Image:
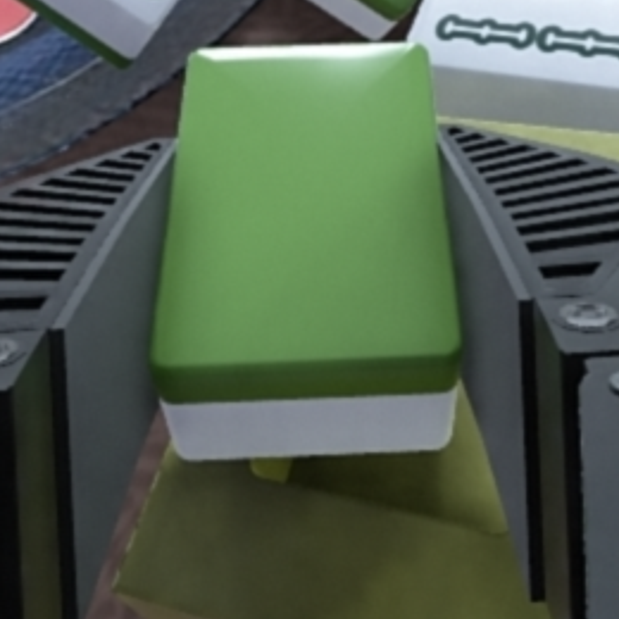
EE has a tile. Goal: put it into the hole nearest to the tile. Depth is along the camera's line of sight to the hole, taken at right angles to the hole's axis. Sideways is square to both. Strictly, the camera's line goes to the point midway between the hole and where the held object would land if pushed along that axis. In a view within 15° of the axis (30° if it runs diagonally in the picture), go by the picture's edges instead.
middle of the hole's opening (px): (419, 320)
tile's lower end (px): (314, 282)
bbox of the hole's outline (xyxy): [245, 163, 568, 537]
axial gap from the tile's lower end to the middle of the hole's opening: 7.0 mm
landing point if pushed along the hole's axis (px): (326, 306)
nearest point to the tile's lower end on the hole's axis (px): (410, 295)
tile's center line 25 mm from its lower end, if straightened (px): (267, 183)
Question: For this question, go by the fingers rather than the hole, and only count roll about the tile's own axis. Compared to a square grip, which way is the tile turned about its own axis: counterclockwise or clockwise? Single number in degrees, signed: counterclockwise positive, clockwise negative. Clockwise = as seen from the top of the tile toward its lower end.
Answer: -1.4
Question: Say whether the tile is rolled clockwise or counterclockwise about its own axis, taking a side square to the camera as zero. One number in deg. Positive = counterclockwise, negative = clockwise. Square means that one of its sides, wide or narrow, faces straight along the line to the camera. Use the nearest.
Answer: -3.8
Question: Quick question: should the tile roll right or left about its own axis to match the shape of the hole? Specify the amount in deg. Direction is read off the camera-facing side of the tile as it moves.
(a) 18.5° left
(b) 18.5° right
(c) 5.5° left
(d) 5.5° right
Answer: a
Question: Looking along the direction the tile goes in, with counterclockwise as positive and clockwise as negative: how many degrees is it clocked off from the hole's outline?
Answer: 18.5°
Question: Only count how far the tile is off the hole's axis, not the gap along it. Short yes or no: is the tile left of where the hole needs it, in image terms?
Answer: Yes
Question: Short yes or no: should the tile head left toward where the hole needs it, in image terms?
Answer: No
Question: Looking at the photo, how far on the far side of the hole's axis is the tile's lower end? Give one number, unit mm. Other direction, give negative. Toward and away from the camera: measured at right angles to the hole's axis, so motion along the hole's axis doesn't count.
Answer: 8.7
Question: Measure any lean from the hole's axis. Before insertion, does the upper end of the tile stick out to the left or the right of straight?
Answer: right
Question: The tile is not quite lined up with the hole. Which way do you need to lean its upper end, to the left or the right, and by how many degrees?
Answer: To the left, 11.3°
